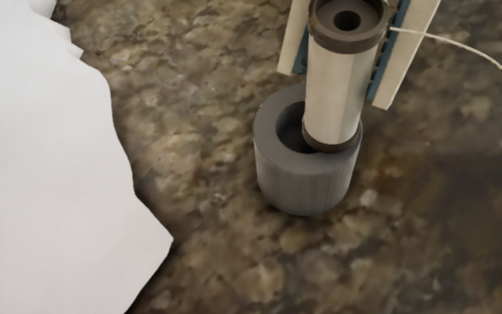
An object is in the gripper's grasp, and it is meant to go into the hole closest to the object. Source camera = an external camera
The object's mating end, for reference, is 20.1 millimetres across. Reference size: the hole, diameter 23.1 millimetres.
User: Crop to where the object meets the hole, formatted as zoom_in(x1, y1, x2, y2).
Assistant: zoom_in(170, 0, 430, 260)
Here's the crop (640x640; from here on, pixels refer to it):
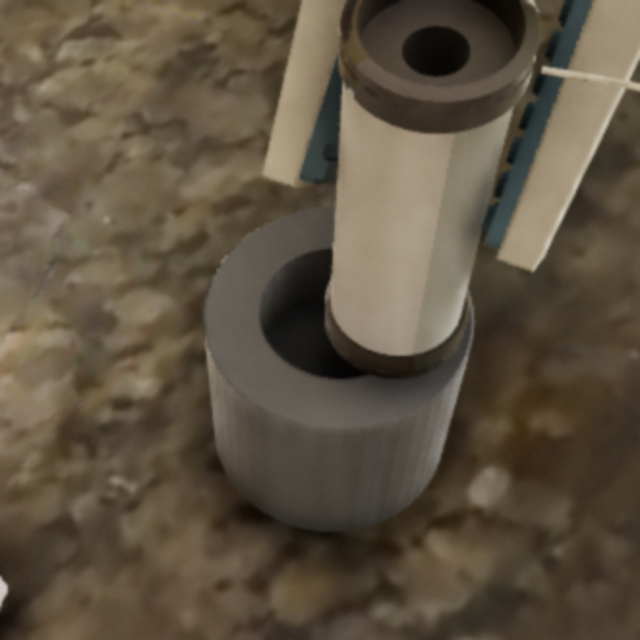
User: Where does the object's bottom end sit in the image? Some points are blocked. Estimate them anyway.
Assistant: (393, 321)
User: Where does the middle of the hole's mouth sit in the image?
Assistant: (337, 311)
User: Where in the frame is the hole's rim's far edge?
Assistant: (346, 248)
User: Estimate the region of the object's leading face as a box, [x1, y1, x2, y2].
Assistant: [324, 263, 464, 381]
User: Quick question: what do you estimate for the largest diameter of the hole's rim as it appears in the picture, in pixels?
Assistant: 159 px
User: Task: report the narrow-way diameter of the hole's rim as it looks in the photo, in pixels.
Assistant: 130 px
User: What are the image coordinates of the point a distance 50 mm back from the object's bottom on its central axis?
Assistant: (432, 82)
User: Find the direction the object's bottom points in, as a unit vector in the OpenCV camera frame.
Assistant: [0.07, 0.46, 0.88]
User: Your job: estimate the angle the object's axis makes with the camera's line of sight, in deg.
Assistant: 31 degrees
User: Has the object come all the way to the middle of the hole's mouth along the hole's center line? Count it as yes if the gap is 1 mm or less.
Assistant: yes
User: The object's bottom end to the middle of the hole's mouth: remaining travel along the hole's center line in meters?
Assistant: 0.0003 m
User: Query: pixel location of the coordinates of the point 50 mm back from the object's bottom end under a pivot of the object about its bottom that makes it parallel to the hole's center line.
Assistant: (434, 69)
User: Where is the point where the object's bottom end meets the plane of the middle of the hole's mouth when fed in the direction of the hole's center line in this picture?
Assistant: (393, 322)
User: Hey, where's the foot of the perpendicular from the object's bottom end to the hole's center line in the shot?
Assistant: (337, 310)
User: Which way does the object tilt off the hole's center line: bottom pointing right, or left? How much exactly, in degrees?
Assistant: 0 degrees
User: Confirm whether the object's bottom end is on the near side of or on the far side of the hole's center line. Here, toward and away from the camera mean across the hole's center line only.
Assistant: near side
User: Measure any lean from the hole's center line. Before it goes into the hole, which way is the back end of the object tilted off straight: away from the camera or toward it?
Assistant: The back end is tilted 2° toward the camera.
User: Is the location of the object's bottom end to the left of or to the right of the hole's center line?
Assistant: right
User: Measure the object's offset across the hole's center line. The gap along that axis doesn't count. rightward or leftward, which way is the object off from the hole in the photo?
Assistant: rightward
